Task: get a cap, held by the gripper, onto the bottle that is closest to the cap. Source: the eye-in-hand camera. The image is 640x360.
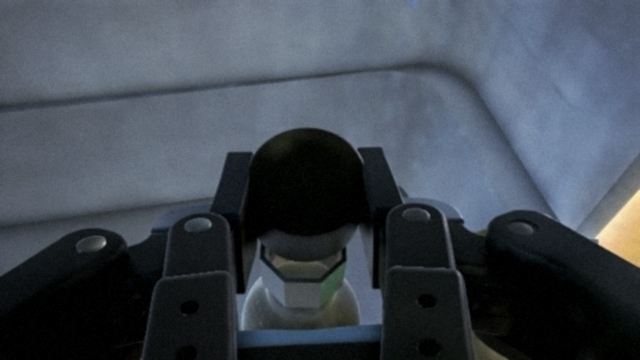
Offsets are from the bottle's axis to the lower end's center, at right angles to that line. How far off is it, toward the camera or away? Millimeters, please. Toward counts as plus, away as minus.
-7.8 mm
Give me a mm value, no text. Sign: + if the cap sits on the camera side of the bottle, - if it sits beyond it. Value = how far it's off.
-7.8
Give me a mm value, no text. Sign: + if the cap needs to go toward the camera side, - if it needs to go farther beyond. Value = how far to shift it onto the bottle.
7.8
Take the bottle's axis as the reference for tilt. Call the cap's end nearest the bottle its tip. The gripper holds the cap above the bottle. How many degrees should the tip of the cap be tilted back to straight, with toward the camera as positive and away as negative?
+7°
